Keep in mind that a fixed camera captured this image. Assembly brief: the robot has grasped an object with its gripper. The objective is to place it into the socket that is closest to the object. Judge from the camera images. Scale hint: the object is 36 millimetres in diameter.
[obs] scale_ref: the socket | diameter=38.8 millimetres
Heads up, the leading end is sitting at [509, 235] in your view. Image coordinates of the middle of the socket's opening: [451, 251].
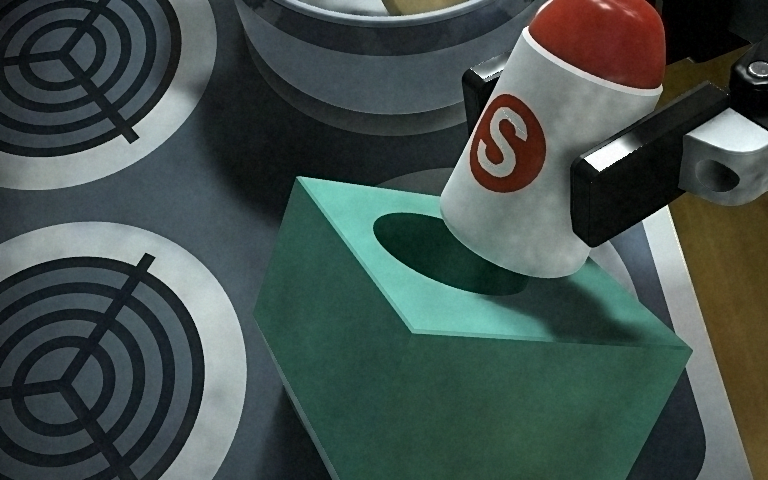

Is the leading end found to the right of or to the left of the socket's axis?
Right
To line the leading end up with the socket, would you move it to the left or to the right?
Left
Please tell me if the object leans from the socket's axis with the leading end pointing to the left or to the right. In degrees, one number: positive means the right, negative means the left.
-2
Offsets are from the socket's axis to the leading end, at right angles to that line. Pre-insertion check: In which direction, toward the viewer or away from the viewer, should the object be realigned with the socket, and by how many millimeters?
Away from the viewer, 1.0 mm
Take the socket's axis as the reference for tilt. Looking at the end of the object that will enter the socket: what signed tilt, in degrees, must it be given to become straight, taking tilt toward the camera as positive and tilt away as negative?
6°
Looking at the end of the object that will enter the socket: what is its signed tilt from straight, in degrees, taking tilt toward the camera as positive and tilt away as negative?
-6°
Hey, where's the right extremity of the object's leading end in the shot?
[580, 267]
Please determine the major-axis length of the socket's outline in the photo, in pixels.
166
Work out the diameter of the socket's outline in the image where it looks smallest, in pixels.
60
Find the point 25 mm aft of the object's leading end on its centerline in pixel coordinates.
[553, 141]
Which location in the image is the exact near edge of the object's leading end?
[496, 269]
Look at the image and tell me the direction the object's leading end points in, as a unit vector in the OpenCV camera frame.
[-0.33, 0.82, 0.48]
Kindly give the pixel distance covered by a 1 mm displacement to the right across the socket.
4.3
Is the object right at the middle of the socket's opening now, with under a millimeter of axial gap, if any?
No
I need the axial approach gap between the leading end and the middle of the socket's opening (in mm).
9.5
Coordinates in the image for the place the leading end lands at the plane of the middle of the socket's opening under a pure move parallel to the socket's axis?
[494, 270]
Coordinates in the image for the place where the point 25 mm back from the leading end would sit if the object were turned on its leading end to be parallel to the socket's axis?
[550, 136]
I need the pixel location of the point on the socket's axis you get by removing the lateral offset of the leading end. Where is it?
[465, 216]
